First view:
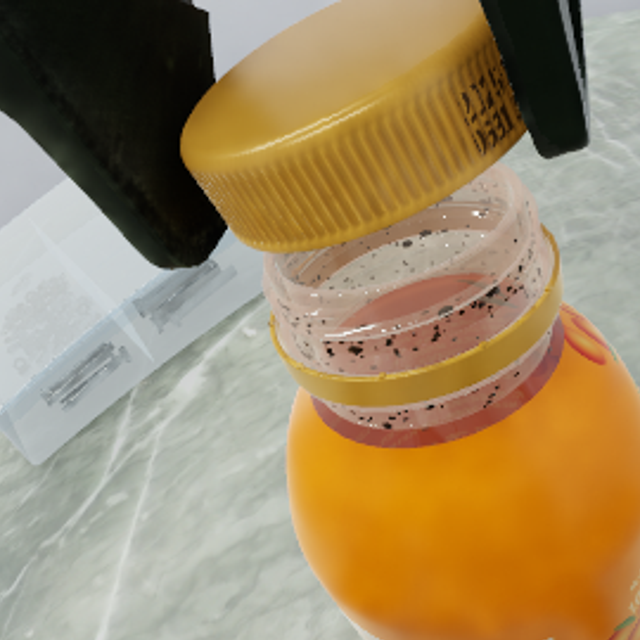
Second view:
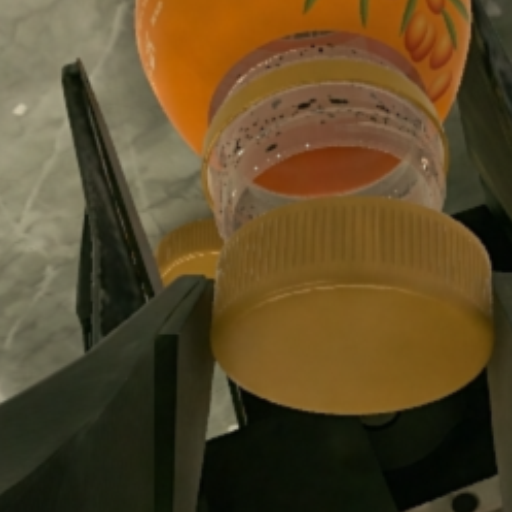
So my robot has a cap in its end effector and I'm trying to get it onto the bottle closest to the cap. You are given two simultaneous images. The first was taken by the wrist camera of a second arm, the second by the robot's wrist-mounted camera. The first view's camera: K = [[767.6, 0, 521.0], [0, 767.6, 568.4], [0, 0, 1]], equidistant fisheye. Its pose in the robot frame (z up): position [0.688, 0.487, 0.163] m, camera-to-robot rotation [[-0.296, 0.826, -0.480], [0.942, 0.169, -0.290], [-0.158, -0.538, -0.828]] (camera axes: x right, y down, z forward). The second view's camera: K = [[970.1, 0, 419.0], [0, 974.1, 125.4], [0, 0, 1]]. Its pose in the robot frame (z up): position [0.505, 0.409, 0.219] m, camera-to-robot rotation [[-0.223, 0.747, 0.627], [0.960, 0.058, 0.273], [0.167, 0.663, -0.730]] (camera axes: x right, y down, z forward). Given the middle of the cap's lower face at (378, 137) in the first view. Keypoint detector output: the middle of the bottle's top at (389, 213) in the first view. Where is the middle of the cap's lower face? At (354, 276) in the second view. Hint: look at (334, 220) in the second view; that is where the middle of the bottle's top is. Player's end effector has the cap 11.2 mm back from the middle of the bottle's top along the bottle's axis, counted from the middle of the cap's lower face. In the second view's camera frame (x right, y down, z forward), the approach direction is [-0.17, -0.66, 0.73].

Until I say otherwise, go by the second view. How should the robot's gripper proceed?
Swing the cap's rear end 8 deg right and 6 deg toward the camera, pivoting on its leading end. Move the cap 1.8 mm left. Then slide it straight on.
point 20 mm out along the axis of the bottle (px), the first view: (344, 73)
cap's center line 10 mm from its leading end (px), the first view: (342, 70)
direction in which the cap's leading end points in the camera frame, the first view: [0.30, 0.43, 0.85]
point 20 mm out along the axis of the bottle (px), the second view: (349, 324)
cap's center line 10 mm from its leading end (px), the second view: (353, 337)
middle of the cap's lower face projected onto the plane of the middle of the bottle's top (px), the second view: (346, 221)
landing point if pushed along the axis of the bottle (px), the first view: (402, 214)
